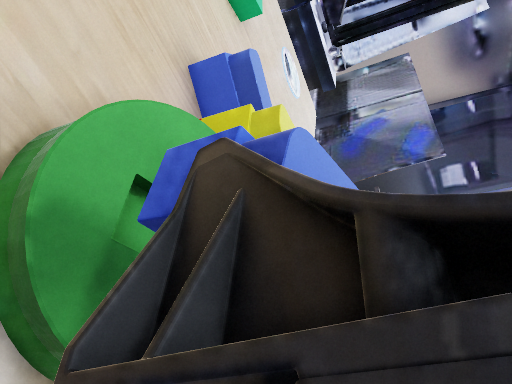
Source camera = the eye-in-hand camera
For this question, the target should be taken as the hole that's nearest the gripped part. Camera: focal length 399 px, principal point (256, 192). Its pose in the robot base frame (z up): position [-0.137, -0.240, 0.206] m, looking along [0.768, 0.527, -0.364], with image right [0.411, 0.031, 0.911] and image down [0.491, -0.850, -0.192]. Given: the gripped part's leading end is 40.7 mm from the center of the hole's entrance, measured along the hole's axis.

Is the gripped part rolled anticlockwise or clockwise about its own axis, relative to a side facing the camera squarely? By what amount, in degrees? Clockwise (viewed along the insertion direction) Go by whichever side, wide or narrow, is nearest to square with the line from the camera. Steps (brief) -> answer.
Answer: Across its leading end, its midline runs from (199, 258) to (221, 190)
Square to the camera, that would run from (215, 261) to (206, 185)
So it's rolled about 33° clockwise
So: Clockwise, 33°
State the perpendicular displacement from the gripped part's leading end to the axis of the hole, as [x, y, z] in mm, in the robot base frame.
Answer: [13.9, 6.7, 4.7]
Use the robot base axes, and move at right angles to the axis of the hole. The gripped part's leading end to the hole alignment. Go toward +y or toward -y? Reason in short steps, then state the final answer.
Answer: Move toward the bottom of the picture ≈ 1.9 mm, along [0.53, -0.85, 0.04]
Move further from the camera ≈ 16.0 mm, along [0.81, 0.52, 0.29]
y: 1.9 × -0.85 + 16.0 × 0.52 = 6.7 mm
So: +y
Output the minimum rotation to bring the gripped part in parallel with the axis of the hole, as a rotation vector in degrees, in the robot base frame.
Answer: [-4, -1, -1]
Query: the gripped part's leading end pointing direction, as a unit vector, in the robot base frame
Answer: [0.24, 0.19, -0.95]
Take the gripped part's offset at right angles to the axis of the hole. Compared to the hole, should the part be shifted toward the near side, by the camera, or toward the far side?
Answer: Toward the far side, 16.0 mm.
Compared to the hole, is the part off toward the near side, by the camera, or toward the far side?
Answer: Toward the near side, 16.0 mm.
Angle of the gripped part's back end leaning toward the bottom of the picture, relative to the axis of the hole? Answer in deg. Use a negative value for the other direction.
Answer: 4
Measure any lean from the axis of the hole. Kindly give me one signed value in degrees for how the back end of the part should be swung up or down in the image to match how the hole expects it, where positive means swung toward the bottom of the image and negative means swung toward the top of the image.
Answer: -4°
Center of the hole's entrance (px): (178, 235)
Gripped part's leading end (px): (211, 223)
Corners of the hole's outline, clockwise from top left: (136, 172), (229, 232), (215, 290), (110, 238)
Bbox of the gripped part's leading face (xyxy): [136, 148, 265, 288]
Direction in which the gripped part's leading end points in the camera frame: [-0.76, 0.14, 0.63]
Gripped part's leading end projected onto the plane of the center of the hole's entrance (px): (151, 237)
